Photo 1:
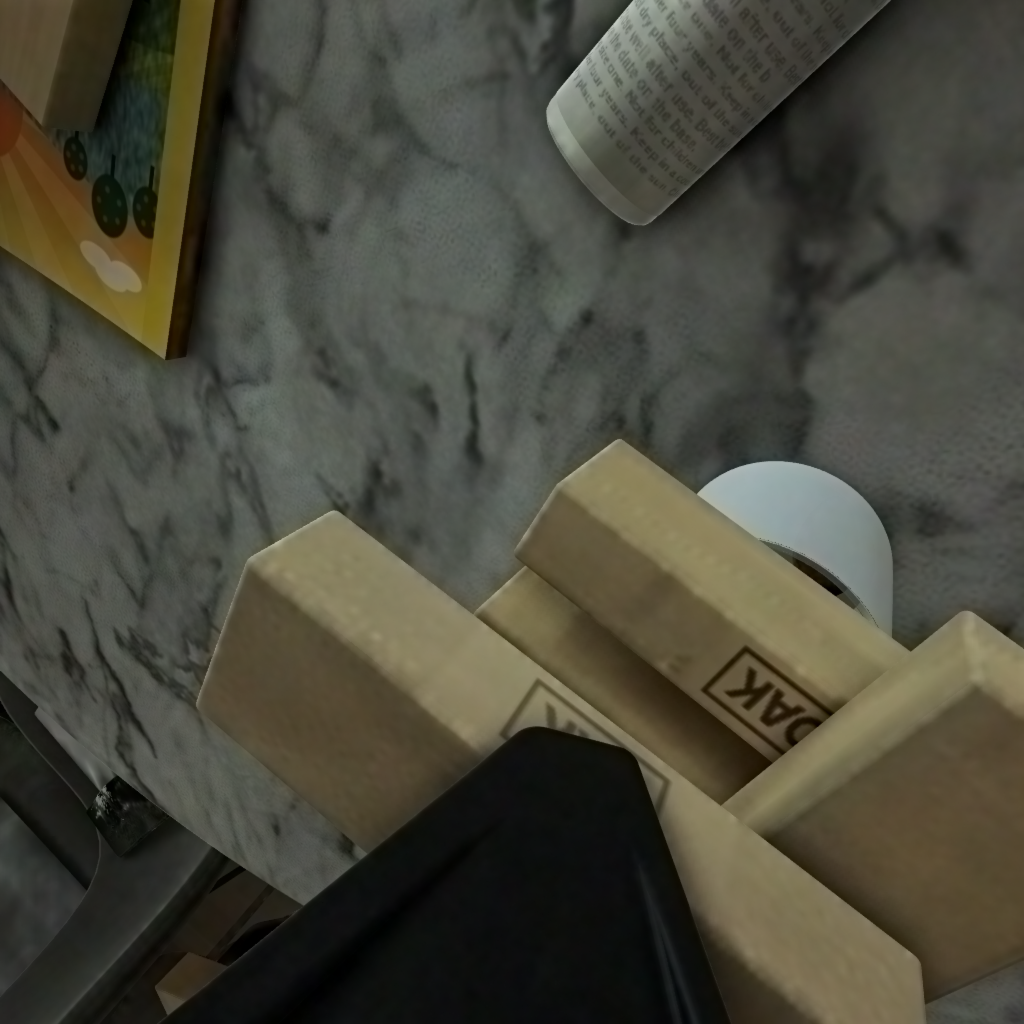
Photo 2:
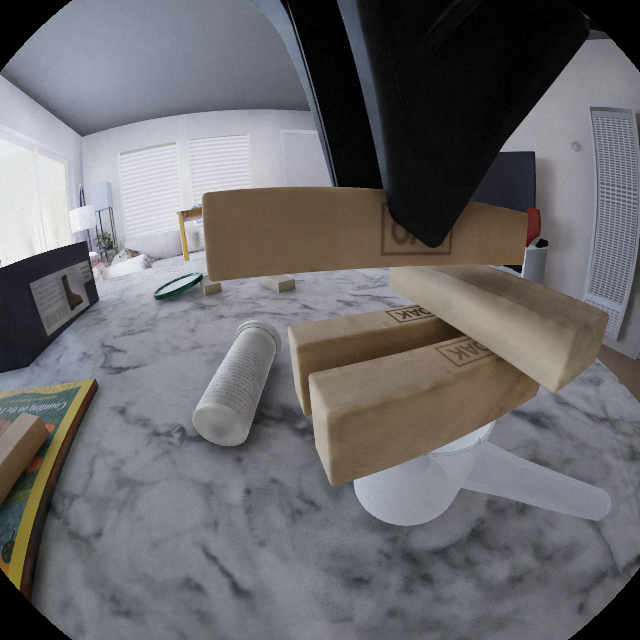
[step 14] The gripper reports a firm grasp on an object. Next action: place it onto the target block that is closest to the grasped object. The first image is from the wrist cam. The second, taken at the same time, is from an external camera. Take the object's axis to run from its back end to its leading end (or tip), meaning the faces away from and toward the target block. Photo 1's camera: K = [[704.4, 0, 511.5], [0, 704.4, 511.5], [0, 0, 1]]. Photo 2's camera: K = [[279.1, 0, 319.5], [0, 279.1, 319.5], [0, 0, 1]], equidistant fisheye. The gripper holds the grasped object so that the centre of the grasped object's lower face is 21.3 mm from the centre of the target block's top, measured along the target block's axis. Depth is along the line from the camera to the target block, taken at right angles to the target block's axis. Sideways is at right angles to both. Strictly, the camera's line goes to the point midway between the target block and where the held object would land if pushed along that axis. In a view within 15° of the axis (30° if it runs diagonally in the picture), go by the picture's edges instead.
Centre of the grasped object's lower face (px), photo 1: (553, 777)
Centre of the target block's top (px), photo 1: (663, 622)
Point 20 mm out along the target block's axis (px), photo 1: (611, 709)
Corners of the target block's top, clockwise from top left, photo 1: (558, 479), (847, 700), (768, 765), (508, 557)
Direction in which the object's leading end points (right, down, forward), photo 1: [0.41, -0.35, 0.84]
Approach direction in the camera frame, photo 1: [0.45, -0.34, 0.82]
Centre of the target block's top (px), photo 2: (364, 321)
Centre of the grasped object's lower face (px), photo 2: (386, 256)
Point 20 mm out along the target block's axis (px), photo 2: (364, 253)
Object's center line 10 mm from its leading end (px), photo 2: (387, 213)
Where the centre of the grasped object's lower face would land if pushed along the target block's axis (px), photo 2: (384, 339)
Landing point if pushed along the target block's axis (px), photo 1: (615, 678)
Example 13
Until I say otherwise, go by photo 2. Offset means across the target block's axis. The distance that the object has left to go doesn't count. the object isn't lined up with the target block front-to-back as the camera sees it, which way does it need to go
back, away from the camera
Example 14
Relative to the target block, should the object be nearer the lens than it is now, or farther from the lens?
Farther
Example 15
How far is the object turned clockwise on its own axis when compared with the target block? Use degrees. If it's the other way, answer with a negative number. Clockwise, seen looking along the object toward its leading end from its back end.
0
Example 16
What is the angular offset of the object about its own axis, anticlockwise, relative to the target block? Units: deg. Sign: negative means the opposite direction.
0
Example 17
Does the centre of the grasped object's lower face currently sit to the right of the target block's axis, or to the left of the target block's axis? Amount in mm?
Right, 6 mm
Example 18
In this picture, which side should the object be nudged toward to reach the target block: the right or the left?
It should be nudged toward the left.
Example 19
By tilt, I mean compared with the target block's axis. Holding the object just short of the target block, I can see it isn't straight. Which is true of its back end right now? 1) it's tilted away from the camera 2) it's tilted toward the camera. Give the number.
1
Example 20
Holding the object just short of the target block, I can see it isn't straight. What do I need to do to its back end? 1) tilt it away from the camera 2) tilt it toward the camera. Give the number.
2
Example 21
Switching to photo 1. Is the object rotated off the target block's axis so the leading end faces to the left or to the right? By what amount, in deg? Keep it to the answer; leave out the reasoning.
Left, 3°
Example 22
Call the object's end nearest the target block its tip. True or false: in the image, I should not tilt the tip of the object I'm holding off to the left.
True
